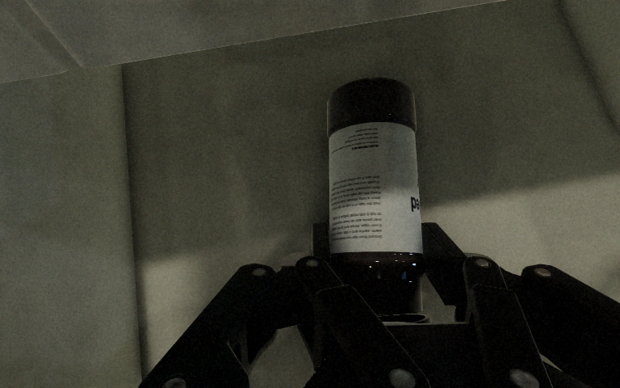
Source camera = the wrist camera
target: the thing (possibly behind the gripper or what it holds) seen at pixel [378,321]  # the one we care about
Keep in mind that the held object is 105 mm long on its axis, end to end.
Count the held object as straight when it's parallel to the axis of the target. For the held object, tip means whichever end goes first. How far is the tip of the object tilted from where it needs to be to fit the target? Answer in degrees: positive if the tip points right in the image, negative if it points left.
-8.5°
